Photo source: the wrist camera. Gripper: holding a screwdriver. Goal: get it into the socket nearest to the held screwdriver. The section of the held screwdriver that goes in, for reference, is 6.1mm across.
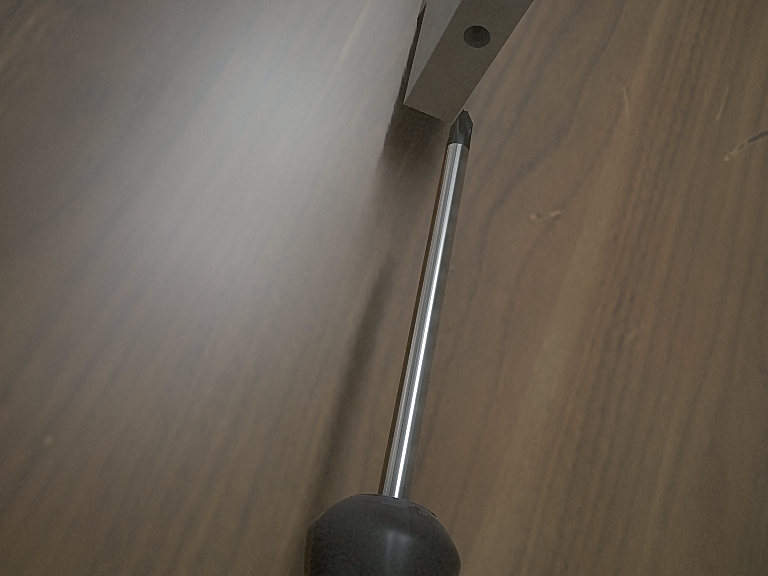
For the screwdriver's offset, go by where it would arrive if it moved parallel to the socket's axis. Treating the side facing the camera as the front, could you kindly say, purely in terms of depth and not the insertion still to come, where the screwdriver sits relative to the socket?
Behind it
